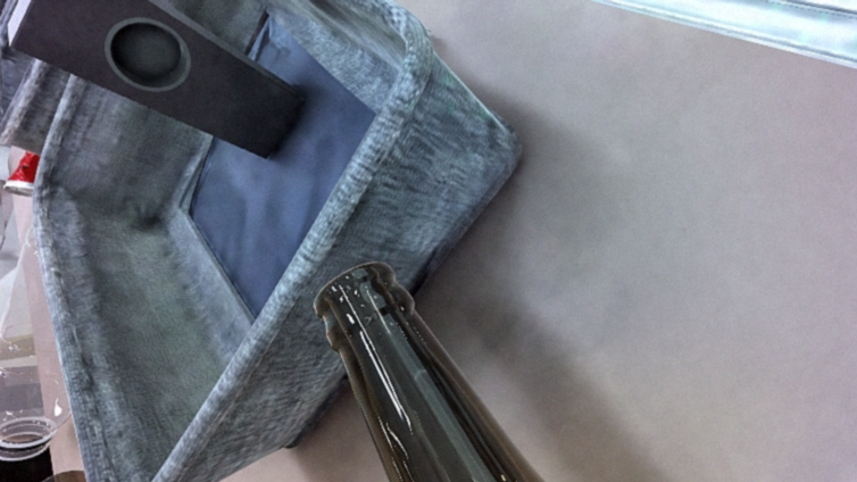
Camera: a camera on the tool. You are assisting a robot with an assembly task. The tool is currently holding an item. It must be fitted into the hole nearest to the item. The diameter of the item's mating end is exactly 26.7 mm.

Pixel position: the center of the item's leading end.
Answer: [351, 284]

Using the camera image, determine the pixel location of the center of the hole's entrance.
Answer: [150, 56]

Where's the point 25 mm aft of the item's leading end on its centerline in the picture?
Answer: [392, 357]

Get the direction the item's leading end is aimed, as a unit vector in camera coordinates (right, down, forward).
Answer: [-0.52, -0.78, 0.33]

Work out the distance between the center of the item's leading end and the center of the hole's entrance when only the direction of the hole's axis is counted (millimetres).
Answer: 178.1

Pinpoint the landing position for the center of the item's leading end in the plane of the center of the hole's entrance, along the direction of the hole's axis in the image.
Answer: [192, 52]

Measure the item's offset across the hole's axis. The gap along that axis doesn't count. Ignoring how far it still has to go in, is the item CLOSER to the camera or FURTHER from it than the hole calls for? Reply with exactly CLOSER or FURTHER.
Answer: FURTHER

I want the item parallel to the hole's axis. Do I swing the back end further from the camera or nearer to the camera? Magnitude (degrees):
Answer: 12.5 degrees nearer

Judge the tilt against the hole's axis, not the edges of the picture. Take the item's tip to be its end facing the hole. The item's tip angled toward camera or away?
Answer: toward
